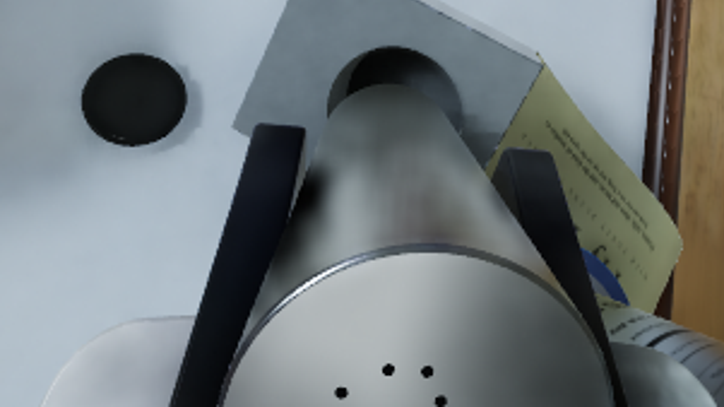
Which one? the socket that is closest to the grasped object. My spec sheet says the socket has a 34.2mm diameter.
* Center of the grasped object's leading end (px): (387, 150)
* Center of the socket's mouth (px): (393, 115)
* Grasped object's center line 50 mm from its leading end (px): (400, 259)
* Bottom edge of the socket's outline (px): (393, 182)
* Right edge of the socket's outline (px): (463, 118)
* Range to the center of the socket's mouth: 12.3 cm
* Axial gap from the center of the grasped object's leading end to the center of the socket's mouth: 7.4 mm
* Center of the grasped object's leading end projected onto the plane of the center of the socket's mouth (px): (394, 141)
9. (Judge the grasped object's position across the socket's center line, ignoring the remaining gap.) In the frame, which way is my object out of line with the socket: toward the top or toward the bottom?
bottom
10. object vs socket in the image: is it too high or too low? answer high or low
low
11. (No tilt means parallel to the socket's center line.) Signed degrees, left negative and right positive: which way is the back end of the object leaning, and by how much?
+14°
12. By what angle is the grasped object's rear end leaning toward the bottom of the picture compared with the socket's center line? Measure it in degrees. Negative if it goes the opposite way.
-1
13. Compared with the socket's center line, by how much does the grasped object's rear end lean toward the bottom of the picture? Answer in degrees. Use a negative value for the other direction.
-1
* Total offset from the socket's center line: 6.6 mm
